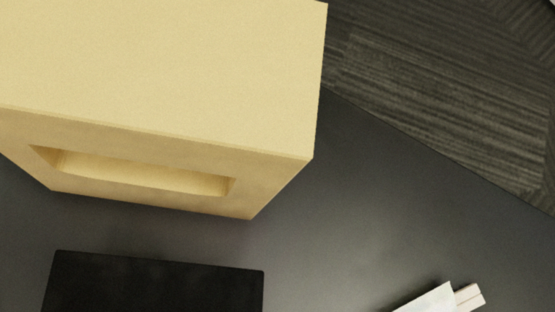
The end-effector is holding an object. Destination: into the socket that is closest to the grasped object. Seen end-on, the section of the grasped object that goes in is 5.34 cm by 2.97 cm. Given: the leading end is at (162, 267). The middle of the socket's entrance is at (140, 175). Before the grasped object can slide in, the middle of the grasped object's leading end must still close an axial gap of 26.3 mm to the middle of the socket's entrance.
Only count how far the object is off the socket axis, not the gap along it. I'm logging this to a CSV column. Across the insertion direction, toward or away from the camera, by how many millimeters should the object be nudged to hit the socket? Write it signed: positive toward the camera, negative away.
-4
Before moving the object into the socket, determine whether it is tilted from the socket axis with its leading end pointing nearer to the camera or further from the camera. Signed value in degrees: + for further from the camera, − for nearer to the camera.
6.7
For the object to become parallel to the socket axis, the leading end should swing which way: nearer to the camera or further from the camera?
nearer
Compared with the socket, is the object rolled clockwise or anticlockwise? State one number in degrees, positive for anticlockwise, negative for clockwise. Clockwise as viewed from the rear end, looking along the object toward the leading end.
-5.0
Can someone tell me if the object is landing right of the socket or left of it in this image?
It's landing right of it.
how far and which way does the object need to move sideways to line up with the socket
12 mm left
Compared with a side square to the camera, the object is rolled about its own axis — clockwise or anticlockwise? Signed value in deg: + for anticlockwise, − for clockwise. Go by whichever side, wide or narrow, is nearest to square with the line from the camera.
-2.4
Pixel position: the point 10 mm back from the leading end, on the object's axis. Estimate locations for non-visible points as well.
(157, 303)
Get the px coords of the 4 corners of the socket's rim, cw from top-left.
(26, 143), (236, 177), (226, 199), (58, 172)
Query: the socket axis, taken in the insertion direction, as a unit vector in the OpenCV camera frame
[0.12, -0.95, 0.30]
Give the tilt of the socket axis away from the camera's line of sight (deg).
77.4°
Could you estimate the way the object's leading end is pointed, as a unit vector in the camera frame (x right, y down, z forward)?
[0.04, -0.92, 0.40]
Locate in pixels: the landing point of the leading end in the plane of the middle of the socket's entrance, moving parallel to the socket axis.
(179, 179)
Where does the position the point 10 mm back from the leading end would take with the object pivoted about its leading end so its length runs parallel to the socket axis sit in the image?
(155, 303)
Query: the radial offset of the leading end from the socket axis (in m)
0.012 m
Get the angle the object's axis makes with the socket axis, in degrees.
7.1°
